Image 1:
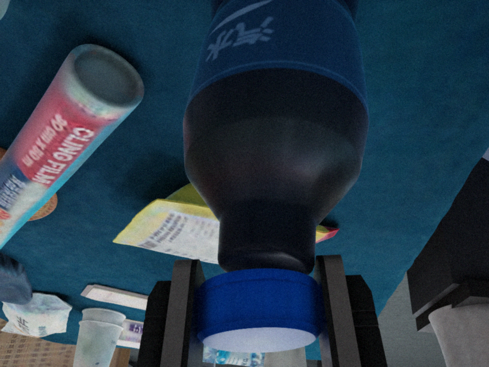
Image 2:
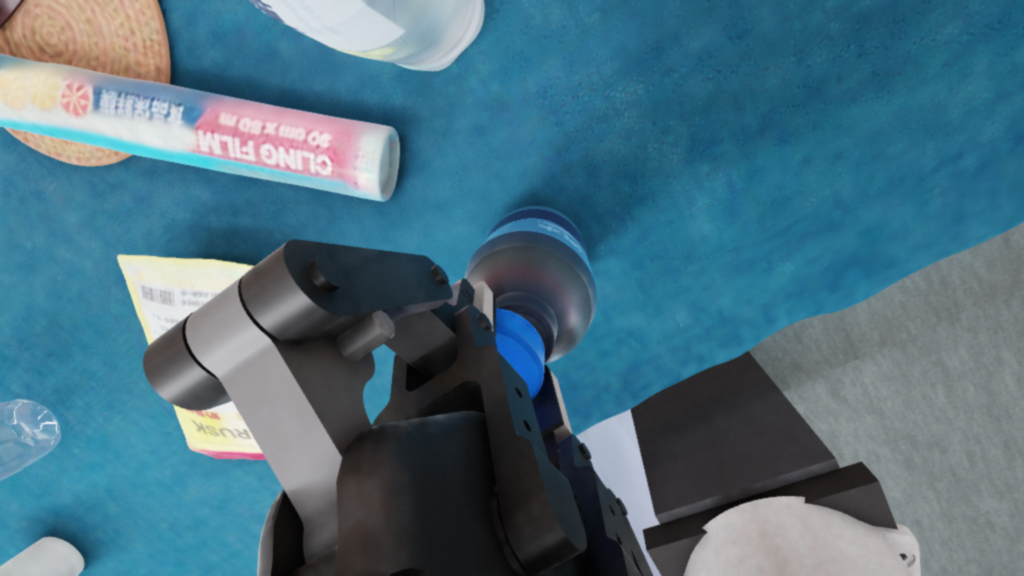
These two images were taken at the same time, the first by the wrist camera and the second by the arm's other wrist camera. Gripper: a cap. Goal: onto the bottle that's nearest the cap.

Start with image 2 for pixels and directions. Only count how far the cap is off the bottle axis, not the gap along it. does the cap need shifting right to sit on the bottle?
yes

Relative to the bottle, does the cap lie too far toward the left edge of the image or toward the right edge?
It lies too far toward the left edge.

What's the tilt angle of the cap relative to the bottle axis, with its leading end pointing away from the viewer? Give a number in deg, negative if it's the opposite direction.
-3

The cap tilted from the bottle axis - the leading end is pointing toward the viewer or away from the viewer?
Toward

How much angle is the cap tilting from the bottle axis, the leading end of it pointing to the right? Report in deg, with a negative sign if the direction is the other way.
-4

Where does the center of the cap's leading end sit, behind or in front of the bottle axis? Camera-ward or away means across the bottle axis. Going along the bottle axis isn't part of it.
Behind

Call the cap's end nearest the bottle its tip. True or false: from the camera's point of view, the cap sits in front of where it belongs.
False
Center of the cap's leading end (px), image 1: (258, 288)
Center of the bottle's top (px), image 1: (265, 269)
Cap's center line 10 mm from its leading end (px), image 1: (259, 323)
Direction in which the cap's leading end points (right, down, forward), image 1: [-0.02, -0.84, 0.55]
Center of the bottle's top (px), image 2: (516, 342)
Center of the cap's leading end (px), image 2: (498, 350)
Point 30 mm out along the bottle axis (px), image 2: (506, 386)
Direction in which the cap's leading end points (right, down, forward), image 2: [0.05, -0.40, 0.91]
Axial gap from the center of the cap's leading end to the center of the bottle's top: 3.7 mm
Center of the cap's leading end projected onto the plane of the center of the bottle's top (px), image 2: (499, 345)
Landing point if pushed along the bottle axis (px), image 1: (259, 276)

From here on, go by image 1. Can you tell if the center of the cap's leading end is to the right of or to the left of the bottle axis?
Left

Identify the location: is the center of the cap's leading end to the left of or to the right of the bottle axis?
Left
